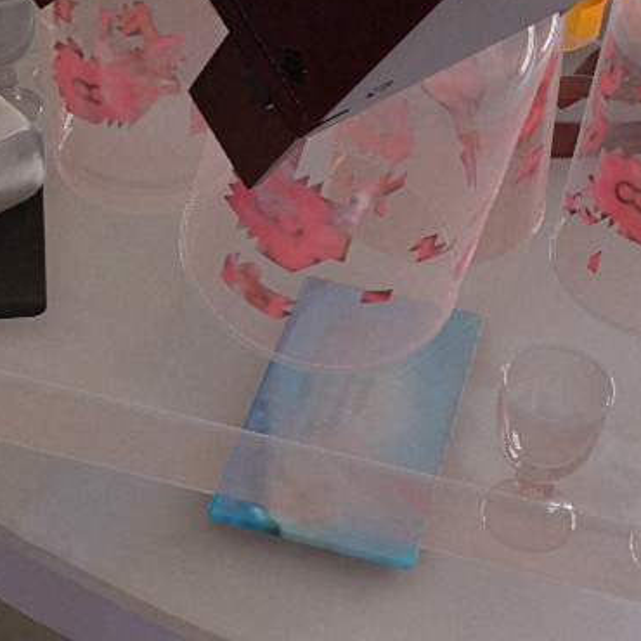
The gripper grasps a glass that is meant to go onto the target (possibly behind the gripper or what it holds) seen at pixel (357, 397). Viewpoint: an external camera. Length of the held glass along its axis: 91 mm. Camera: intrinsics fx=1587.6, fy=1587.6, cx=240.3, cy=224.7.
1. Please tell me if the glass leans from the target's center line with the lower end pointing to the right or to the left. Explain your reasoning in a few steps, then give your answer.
Lower end at (320, 252)
50 mm back along its center line: (368, 116)
If it were straight, that would be at (331, 81)
The difference has a component of 39.8 px to the right
At about 4.68 px/mm, that's 39.8 / 4.68 = 8.5 mm
Its rear end leans asin(8.5 / 50) = 10° that way, so its lower end points to the left
Final answer: Left
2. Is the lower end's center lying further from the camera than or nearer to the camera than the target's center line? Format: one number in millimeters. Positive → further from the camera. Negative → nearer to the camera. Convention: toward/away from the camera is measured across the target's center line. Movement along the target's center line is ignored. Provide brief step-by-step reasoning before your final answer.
Lower end at (320, 252), target at (357, 397)
Gap along the axis ≈ 61.0 mm
Pushed straight on, it lands at (308, 425)
Its miss has a component of 32.1 px nearer to the camera
Scale that way ≈ 2.81 px/mm
Offset = 32.1 / 2.81 = 11.4 mm
Final answer: -11.4
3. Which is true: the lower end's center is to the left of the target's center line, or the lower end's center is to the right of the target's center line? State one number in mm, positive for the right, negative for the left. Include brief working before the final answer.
Lower end at (320, 252), target at (357, 397)
Gap along the axis ≈ 61.0 mm
Pushed straight on, it lands at (308, 425)
Its miss has a component of 46.9 px to the left
Scale that way ≈ 3.79 px/mm
Offset = 46.9 / 3.79 = 12.4 mm
Final answer: -12.4
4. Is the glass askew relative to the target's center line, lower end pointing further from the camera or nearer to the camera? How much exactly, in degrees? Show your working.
If it were straight, the glass would be seen about 48° from end-on
It's seen about 38° from end-on
Its rear end leans 48 - 38 = 10° nearer to the camera, so its lower end points further from the camera
Final answer: Further, 10°
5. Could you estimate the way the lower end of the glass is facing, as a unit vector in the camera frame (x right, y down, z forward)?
[-0.17, 0.59, 0.79]
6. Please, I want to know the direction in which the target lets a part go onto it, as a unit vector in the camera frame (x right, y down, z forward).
[-0.02, 0.75, 0.66]
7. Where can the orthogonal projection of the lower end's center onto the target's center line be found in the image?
(374, 225)
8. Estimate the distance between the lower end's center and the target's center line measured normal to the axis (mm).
16.8 mm
